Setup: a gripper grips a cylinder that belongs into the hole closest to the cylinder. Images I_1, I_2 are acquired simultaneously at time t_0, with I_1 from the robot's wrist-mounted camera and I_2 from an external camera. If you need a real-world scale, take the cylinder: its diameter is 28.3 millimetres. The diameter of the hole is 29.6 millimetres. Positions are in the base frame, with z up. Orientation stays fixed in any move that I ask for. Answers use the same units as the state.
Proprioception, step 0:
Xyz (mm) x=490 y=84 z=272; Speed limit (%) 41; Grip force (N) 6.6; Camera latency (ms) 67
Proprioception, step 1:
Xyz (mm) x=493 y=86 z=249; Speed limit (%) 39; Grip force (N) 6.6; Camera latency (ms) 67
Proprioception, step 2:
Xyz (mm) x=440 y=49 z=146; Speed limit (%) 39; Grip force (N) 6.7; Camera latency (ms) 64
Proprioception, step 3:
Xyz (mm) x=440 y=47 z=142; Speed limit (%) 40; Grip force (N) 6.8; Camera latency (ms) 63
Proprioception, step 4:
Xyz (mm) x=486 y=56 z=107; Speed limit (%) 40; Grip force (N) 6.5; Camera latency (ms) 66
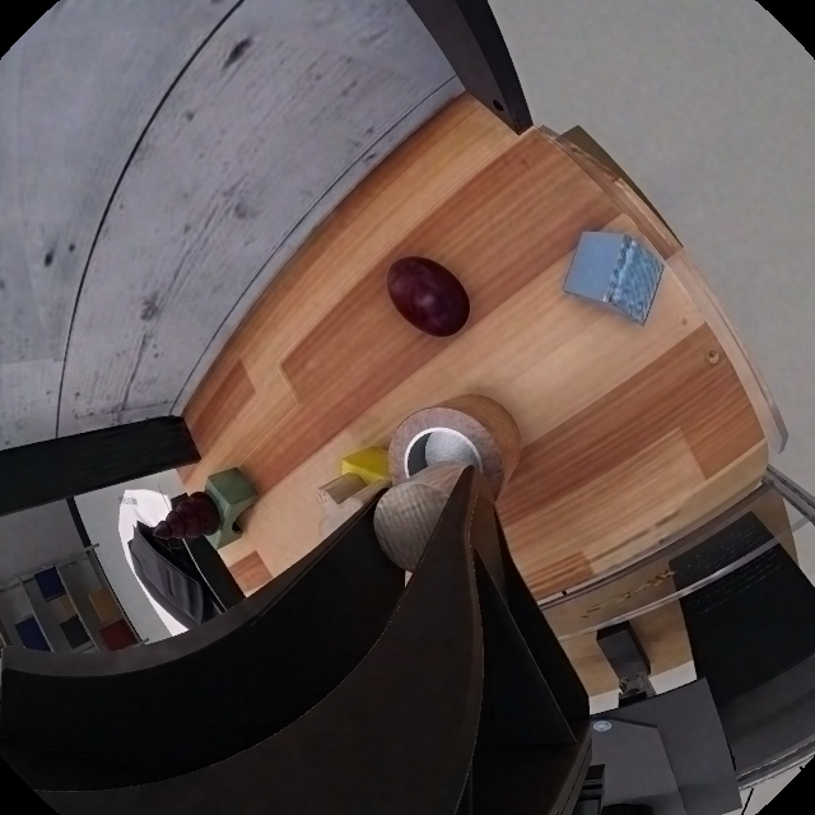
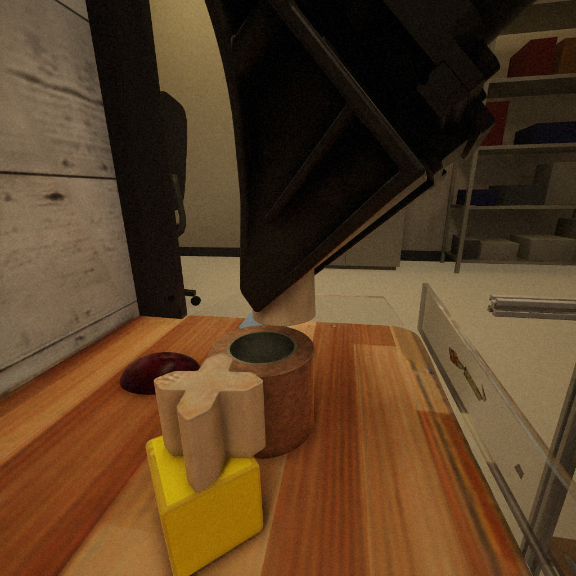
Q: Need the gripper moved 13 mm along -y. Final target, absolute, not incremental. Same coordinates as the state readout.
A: x=486 y=43 z=107
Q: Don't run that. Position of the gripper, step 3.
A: x=440 y=47 z=142
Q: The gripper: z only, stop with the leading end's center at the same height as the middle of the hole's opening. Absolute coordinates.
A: x=486 y=56 z=93
